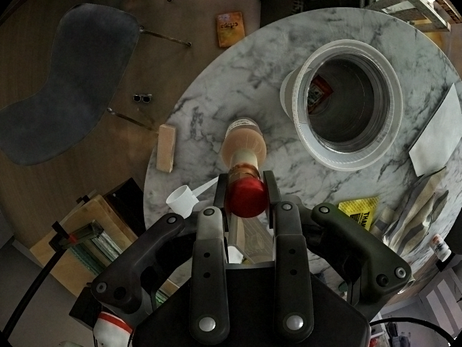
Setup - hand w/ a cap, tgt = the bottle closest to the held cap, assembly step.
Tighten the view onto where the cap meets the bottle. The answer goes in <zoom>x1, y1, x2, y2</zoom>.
<zoom>190, 150, 290, 250</zoom>
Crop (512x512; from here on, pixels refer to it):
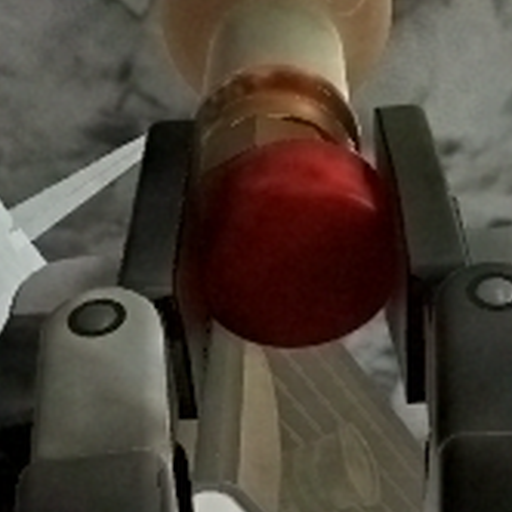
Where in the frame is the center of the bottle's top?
(265, 216)
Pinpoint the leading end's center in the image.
(292, 220)
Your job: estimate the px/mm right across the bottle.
7.6
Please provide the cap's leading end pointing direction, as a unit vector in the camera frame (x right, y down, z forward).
[0.08, -0.44, 0.90]
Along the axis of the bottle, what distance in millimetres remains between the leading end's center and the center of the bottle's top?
0.6 mm
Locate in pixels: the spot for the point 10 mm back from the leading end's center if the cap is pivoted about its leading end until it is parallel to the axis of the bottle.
(293, 262)
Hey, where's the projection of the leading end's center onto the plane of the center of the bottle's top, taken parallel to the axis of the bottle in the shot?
(292, 217)
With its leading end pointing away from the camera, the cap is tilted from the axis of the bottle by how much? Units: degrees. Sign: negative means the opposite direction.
0
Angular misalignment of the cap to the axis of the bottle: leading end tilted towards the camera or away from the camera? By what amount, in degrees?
0°
